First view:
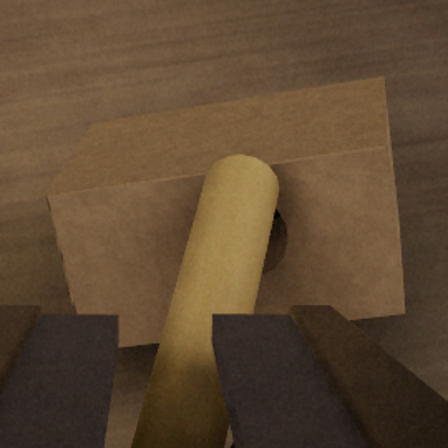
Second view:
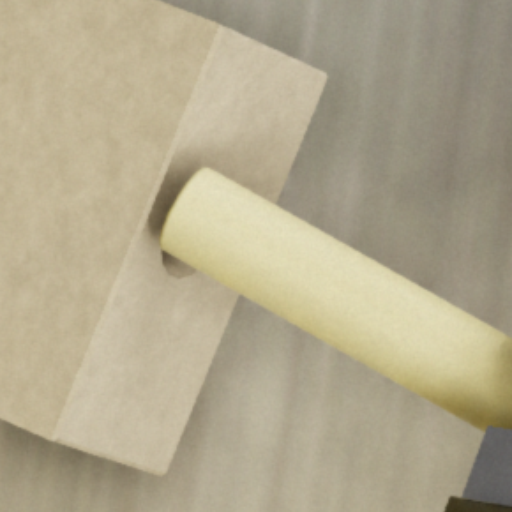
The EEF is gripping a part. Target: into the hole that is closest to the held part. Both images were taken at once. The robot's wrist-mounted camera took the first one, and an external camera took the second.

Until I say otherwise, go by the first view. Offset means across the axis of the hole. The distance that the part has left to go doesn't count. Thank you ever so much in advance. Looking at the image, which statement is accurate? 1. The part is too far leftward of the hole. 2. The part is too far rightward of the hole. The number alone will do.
1
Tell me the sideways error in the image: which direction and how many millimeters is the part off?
Left, 1.9 mm
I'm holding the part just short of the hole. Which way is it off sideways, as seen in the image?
Left.
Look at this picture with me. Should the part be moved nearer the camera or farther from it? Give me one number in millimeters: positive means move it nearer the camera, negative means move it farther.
-7.9 mm
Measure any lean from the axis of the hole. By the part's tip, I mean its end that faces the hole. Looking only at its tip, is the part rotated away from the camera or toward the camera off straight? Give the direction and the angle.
Toward the camera, 19°
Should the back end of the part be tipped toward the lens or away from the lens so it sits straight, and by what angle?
Toward the lens, 19°
